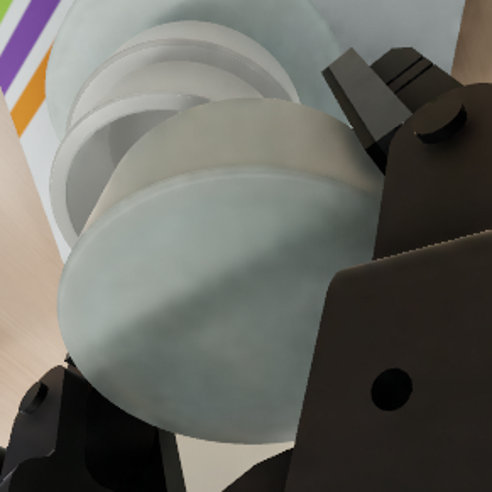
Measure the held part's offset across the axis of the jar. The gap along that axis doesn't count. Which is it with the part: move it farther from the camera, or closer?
Move it closer to the camera, 2.3 mm.
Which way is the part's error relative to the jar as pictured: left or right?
Right
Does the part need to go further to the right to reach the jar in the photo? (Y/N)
N
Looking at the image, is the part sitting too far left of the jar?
No
